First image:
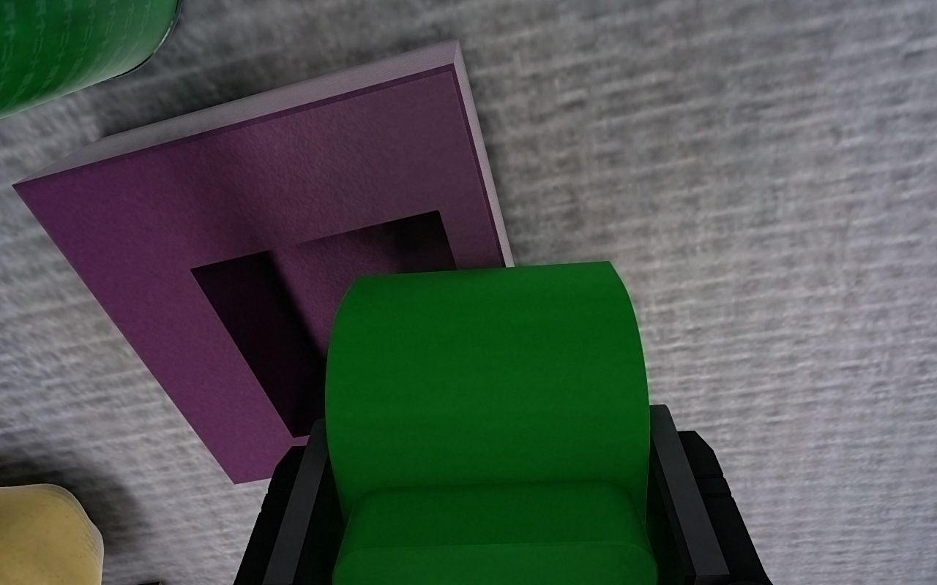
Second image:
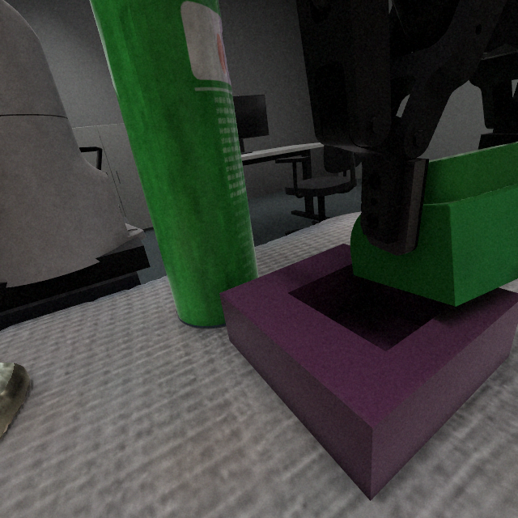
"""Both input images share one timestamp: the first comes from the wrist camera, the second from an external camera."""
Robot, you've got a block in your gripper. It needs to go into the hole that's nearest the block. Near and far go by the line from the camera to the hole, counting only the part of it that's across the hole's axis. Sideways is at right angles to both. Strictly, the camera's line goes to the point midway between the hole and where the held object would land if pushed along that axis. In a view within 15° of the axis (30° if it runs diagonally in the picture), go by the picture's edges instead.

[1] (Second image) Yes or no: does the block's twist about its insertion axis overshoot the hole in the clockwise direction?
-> Yes
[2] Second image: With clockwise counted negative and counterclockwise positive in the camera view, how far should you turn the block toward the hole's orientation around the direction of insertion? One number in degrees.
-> +10°
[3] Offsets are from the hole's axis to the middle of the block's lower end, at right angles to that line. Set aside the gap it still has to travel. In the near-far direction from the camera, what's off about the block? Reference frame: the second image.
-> It's too far from the camera.
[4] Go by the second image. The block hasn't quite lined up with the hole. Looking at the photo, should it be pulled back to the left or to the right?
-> It should be pulled back to the left.
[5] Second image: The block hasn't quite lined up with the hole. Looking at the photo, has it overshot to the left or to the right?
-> It has overshot to the right.
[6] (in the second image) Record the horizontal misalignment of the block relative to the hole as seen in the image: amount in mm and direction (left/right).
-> 29.3 mm right
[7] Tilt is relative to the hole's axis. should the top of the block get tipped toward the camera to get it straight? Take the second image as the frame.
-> yes
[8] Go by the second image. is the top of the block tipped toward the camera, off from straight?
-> no
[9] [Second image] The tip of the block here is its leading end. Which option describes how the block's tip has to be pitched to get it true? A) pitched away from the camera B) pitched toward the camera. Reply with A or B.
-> A
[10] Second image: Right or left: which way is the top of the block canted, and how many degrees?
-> Left, 8 degrees
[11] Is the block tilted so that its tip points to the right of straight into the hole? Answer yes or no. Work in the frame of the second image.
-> yes
